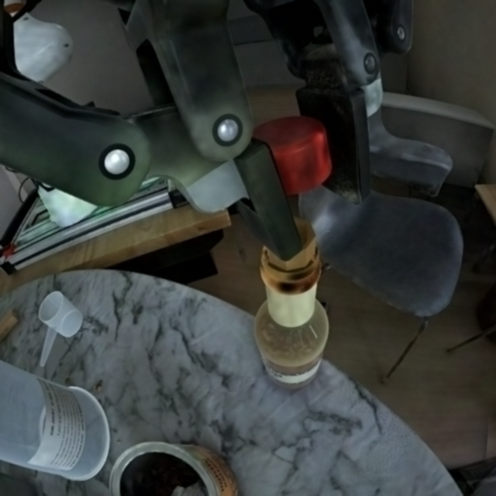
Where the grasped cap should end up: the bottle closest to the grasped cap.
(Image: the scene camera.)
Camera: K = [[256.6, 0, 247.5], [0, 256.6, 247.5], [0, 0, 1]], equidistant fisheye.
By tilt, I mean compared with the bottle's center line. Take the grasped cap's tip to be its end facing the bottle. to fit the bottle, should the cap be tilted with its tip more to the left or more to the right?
left
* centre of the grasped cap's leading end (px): (291, 170)
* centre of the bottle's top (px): (289, 233)
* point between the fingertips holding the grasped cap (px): (311, 213)
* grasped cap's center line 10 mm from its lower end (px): (284, 142)
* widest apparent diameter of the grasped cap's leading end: 79 px
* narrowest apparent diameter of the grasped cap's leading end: 42 px
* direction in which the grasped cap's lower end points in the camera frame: [0.32, 0.64, 0.71]
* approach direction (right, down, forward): [0.16, 0.67, 0.72]
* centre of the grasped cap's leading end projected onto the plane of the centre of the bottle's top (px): (295, 232)
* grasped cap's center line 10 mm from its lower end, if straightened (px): (289, 141)
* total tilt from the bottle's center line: 9.3 degrees
